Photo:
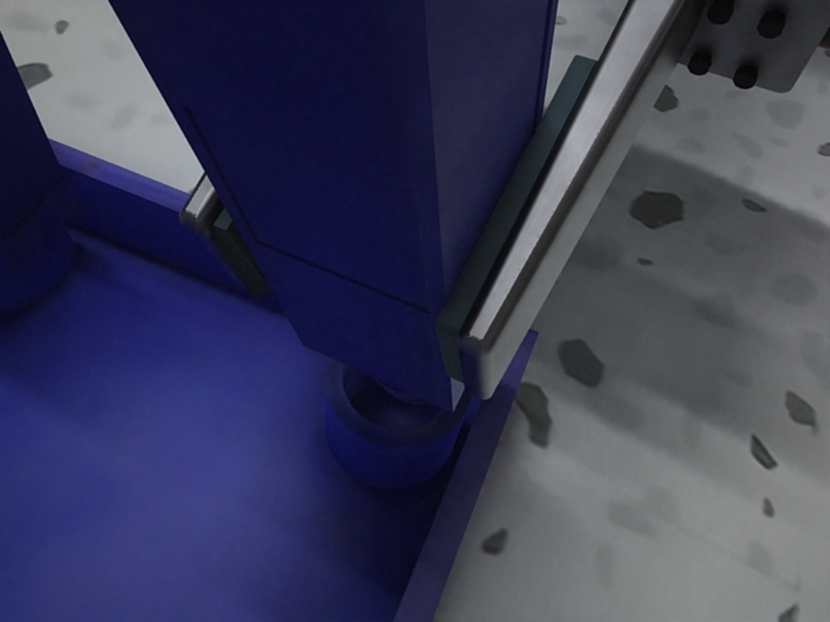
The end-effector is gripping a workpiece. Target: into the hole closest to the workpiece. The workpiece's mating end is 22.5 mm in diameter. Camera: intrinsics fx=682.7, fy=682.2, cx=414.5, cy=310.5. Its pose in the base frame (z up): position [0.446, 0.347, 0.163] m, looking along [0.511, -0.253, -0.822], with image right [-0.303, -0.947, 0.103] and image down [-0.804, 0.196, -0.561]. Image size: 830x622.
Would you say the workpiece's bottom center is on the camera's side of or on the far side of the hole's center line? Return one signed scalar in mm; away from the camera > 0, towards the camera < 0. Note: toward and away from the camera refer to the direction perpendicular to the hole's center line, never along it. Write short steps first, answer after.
Bottom at (422,360), hole at (399,376)
Gap along the axis ≈ 4.2 mm
Pushed straight in, it lands at (419,369)
Its miss has a component of 11.0 px away from the camera
Scale that way ≈ 3.97 px/mm
Offset = 11.0 / 3.97 = 2.8 mm
So: +2.8

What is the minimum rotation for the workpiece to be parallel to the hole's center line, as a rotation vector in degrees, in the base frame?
[12, 5, 0]

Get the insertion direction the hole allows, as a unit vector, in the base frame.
[0.00, 0.00, -1.00]

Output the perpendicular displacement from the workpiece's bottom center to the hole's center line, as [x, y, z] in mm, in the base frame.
[-0.6, 4.9, 0.0]

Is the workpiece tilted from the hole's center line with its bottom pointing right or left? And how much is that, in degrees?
Right, 8 degrees

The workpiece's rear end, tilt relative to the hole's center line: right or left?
Left

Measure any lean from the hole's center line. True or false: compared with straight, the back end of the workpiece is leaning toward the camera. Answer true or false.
true

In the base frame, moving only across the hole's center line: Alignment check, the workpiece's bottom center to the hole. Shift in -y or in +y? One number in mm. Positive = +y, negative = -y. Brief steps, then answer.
Move right ≈ -4.1 mm, along [-0.46, -0.89, 0.00]
Move away from the camera ≈ -2.8 mm, along [0.89, -0.46, 0.00]
y: -4.1 × -0.89 + -2.8 × -0.46 = 4.9 mm
So: +4.9

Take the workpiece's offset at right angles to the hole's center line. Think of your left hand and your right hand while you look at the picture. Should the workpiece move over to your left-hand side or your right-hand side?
It should move over to the left-hand side.

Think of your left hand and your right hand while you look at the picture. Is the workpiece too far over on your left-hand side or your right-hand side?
It's too far over on the right-hand side.
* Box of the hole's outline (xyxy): [342, 328, 456, 429]
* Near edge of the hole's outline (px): (388,428)
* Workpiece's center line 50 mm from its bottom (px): (401,237)
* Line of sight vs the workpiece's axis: 22 degrees
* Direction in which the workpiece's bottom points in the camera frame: [0.07, 0.43, 0.90]
